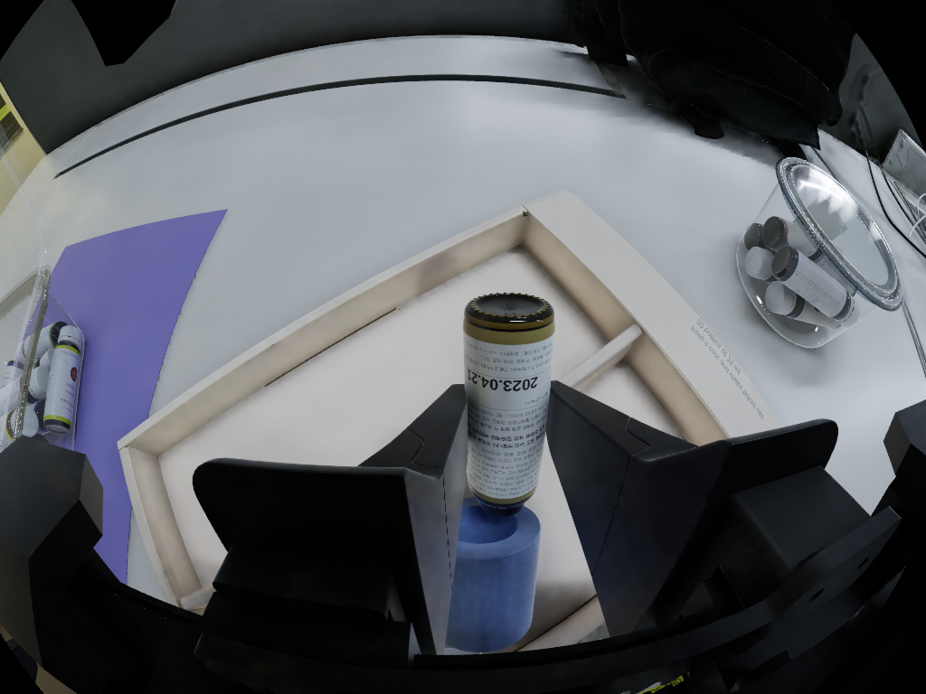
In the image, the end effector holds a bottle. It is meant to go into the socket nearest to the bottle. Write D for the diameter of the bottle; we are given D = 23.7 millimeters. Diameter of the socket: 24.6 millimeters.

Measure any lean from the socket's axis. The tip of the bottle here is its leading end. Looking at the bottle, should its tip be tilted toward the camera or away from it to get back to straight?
toward
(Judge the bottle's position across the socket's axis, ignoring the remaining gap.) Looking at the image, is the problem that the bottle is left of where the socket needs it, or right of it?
It's right of it.
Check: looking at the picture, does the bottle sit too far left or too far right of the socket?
Too far right
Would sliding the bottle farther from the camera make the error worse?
Yes
